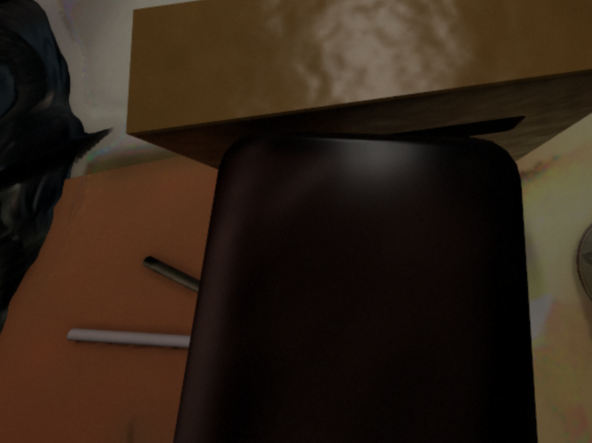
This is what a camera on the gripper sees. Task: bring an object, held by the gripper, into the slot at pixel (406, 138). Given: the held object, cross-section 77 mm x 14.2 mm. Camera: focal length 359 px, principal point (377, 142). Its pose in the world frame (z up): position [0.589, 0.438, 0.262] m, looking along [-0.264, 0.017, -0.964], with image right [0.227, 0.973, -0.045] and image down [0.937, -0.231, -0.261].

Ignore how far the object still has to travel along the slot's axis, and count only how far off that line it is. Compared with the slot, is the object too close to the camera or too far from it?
Too close
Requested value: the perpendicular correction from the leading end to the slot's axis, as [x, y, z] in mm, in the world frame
[1.2, 12.1, -29.1]
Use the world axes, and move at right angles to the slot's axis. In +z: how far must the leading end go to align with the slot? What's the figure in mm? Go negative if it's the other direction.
-29.1
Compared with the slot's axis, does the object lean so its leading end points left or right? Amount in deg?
right, 9.9°
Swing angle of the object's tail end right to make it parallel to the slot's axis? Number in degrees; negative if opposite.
9.9
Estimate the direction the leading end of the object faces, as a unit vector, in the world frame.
[-0.96, 0.27, -0.01]
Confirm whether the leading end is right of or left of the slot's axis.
left
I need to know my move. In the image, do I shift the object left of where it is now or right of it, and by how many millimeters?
Right of it, 11.3 mm
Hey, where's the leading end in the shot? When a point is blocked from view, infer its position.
(370, 139)
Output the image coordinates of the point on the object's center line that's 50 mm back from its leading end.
(360, 340)
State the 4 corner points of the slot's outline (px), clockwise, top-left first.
(288, 147), (527, 114), (511, 130), (301, 159)
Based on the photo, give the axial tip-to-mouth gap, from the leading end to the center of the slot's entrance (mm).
6.7 mm
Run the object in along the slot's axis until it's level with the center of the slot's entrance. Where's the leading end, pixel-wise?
(367, 116)
